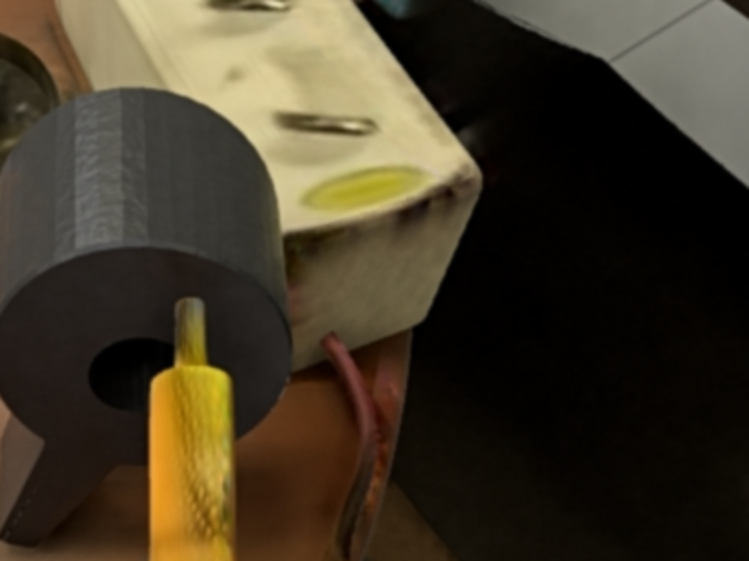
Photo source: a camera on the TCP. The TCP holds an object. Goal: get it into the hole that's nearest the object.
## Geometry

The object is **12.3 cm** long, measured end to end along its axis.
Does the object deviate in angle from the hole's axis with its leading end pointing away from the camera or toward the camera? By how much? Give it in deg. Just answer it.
toward, 14 degrees
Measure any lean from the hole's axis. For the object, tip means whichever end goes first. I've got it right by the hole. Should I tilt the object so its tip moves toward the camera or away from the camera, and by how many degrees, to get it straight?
Tip away from the camera, 14°
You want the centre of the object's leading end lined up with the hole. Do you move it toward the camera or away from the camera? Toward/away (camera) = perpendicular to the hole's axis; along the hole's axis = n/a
away
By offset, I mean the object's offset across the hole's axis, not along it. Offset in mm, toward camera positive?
17.8 mm
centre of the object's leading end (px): [190, 306]
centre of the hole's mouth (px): [141, 379]
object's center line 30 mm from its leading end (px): [194, 522]
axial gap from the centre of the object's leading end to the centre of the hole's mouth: 0.36 cm
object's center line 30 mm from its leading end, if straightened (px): [200, 499]
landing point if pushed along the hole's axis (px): [189, 285]
